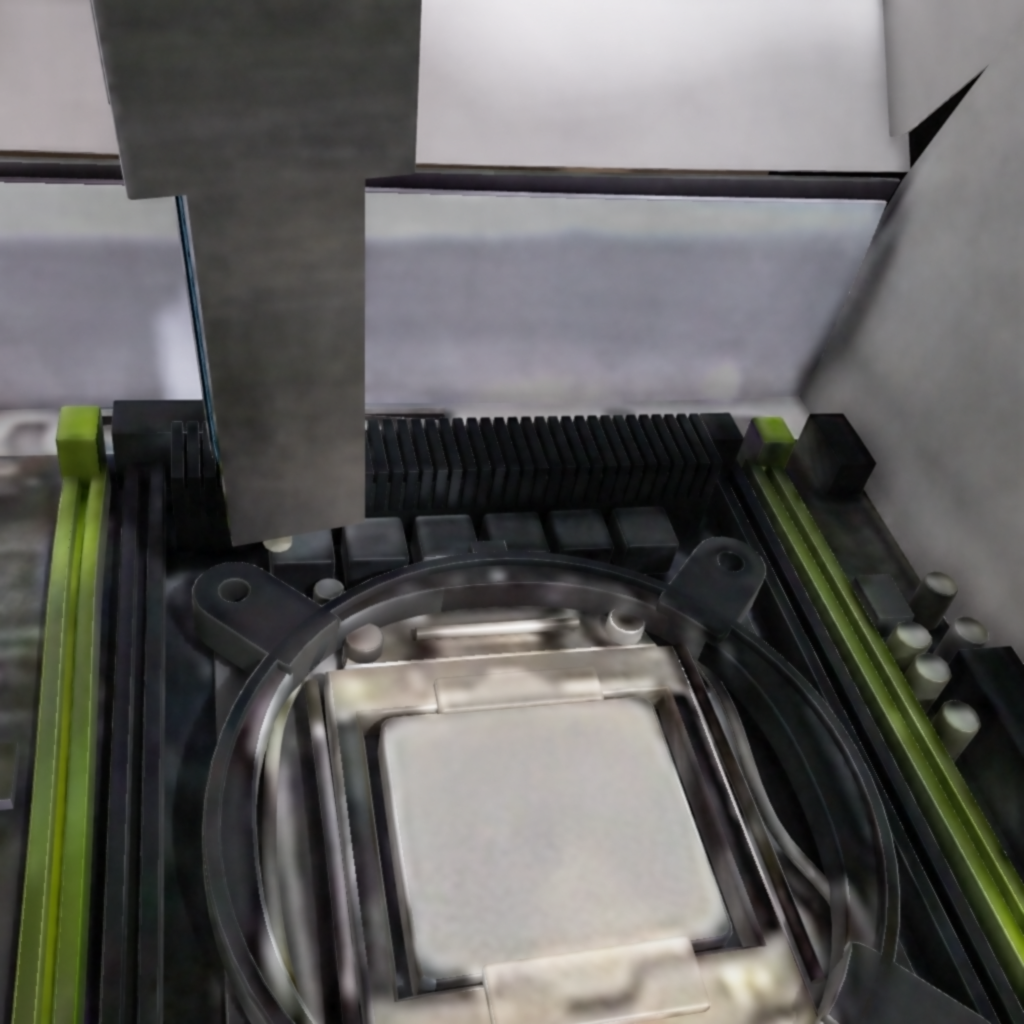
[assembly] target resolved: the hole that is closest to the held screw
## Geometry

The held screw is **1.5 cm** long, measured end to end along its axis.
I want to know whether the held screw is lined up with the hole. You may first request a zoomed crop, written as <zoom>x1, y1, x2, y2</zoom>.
<zoom>190, 510, 360, 680</zoom>
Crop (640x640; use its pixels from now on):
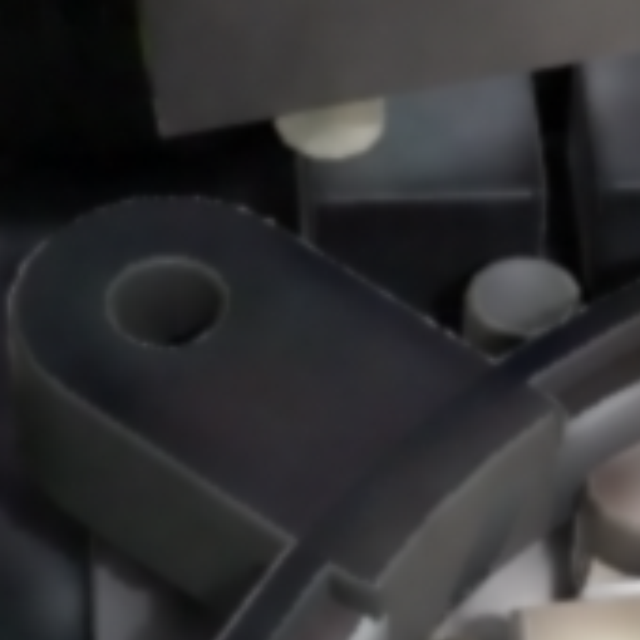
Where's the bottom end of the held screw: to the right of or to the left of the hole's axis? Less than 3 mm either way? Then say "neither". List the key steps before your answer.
Bottom at x=330, y=126, hole at x=167, y=302
Gap along the axis ≈ 10.0 mm
Pushed straight in, it lands at x=327, y=306
Its miss has a component of 160.0 px right
Scale that way ≈ 26.56 px/mm
Offset = 160.0 / 26.56 = 6.0 mm
=> Right
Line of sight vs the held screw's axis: 44 degrees
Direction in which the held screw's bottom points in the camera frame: [-0.16, 0.71, 0.69]
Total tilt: 1 degree
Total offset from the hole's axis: 6.0 mm
